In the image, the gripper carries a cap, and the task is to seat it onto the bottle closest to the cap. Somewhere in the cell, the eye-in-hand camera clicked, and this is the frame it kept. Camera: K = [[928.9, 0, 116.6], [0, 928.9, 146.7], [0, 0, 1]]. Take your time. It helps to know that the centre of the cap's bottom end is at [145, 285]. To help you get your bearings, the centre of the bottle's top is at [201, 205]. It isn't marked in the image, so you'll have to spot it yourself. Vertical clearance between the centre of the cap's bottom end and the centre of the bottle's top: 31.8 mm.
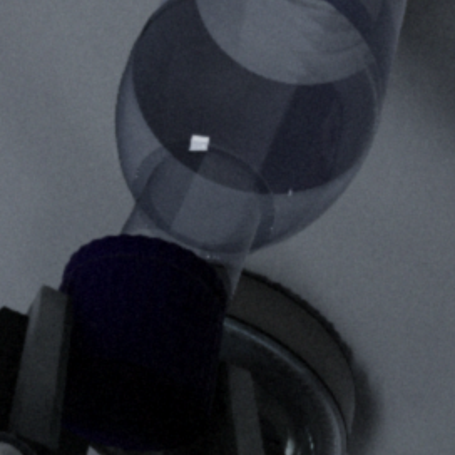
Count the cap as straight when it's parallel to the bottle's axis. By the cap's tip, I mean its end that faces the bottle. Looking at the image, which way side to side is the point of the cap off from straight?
Left
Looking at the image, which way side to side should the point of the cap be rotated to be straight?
Right
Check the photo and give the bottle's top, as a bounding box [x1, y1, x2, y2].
[131, 144, 275, 262]
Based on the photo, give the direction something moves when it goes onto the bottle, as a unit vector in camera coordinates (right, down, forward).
[0.34, -0.56, 0.76]
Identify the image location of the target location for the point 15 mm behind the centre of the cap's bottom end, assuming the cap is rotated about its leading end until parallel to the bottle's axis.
[117, 345]
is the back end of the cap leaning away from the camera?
yes
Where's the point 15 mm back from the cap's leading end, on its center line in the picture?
[130, 356]
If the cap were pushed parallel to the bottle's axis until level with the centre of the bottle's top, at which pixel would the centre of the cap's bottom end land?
[193, 183]
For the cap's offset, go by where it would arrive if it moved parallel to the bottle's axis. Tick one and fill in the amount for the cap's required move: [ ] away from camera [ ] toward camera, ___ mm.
Away from camera, 4.8 mm
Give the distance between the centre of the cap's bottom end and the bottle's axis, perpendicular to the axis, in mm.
5.9
